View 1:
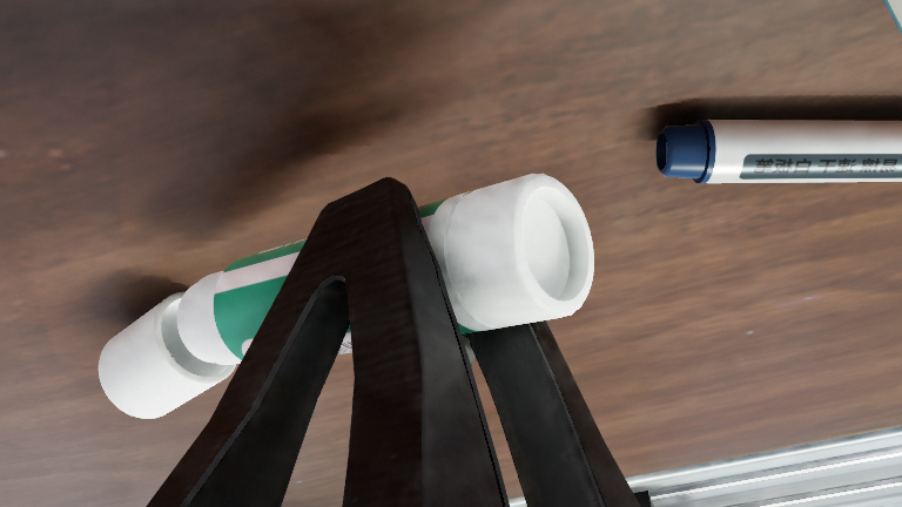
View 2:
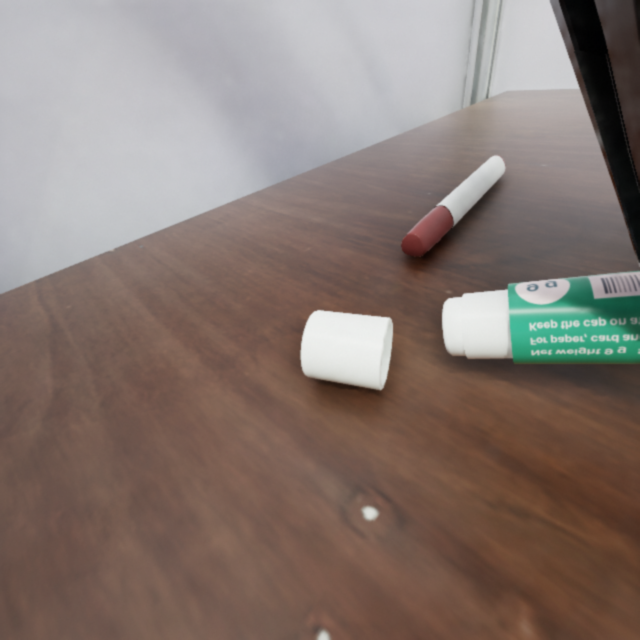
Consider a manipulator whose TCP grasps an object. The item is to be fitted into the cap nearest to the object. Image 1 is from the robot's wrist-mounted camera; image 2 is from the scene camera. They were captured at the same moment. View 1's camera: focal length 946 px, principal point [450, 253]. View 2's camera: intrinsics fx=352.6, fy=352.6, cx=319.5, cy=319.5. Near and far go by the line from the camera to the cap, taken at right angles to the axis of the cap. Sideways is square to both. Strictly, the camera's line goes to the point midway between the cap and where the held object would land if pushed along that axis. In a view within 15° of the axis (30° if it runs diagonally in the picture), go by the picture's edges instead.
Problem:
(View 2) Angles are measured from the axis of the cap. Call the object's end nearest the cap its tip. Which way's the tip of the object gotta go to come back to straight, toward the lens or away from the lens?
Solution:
Toward

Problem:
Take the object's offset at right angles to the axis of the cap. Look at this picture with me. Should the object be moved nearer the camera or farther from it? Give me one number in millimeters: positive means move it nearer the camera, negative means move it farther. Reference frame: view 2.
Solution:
+1 mm

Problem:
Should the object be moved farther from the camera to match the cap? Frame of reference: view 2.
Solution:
No

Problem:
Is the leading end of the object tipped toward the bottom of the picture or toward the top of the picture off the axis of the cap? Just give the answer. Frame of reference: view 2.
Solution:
down

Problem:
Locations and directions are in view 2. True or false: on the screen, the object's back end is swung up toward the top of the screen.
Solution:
True

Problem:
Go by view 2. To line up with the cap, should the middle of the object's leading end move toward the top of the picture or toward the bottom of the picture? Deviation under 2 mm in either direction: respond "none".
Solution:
down

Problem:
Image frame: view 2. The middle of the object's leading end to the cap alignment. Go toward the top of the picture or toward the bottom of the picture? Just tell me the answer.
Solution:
down

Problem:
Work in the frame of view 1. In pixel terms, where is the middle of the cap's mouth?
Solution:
[199, 336]

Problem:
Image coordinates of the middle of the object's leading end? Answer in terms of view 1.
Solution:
[209, 322]

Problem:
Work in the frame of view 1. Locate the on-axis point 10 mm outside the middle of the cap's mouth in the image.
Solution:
[229, 316]

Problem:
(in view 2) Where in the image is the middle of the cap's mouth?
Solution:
[386, 354]

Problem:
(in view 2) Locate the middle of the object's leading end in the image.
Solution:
[447, 327]

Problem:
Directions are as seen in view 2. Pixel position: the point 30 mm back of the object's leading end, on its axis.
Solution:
[591, 319]

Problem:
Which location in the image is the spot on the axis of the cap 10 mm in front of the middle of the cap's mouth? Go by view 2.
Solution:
[425, 359]

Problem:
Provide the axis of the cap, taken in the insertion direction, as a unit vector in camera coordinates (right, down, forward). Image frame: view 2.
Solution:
[-0.94, -0.11, 0.31]

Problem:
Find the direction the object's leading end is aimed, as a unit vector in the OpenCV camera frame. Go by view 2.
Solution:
[-0.86, 0.06, 0.50]

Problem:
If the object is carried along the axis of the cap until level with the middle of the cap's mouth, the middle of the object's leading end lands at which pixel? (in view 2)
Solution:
[391, 320]

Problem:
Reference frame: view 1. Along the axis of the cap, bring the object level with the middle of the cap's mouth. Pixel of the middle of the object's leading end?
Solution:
[164, 352]

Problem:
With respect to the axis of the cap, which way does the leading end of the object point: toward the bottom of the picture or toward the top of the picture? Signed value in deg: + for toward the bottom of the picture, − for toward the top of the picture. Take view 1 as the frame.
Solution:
-13

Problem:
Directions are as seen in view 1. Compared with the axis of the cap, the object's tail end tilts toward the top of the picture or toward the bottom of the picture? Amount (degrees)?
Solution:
down, 13°
